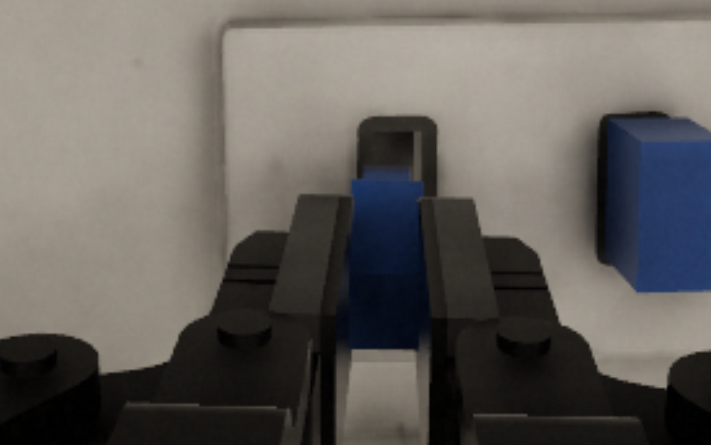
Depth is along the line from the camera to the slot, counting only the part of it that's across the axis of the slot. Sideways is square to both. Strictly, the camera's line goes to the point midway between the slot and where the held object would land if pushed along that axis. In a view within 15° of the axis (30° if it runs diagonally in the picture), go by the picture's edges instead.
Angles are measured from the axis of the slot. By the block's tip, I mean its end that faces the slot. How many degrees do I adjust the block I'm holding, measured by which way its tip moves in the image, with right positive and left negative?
-7.7°

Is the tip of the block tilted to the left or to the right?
The tip is tilted to the right.

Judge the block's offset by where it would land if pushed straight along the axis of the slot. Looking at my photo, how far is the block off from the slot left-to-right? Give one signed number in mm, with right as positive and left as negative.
-3.2 mm

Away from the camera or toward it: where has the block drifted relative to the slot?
Away from it

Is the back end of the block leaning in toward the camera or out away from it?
away

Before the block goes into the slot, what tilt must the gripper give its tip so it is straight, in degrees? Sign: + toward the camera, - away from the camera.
-3.4°
